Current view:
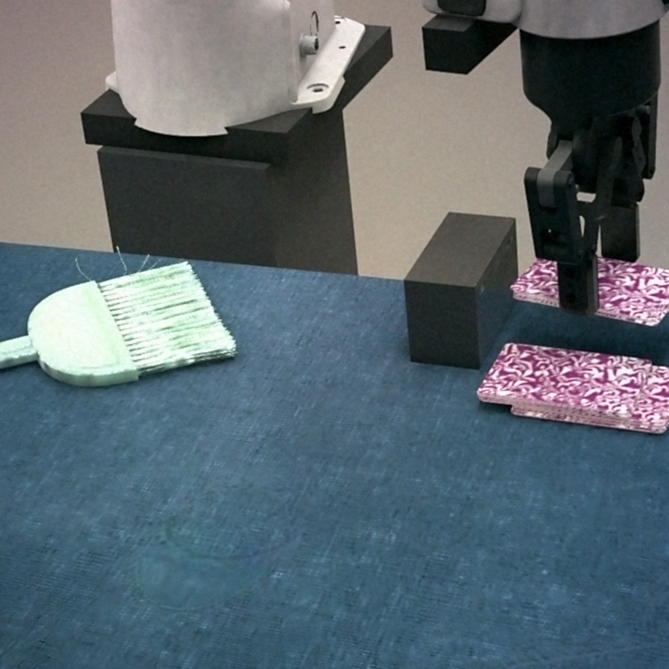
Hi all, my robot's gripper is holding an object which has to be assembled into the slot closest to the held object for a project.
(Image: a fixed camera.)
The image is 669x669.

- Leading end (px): [527, 270]
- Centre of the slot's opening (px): [496, 263]
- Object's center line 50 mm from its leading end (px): [607, 286]
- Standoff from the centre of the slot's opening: 0.019 m
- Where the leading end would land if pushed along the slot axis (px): [497, 267]

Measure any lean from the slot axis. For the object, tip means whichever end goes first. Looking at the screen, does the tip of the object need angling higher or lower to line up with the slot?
Lower

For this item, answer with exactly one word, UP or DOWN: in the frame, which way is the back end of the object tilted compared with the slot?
DOWN

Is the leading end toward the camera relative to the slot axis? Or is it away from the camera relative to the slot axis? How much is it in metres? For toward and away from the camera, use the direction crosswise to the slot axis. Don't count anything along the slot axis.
Away, 0.002 m

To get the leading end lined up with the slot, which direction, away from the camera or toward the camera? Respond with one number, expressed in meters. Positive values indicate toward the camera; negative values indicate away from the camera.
0.002

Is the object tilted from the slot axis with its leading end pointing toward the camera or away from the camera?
Away
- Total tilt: 8 degrees
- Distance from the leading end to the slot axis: 0.003 m
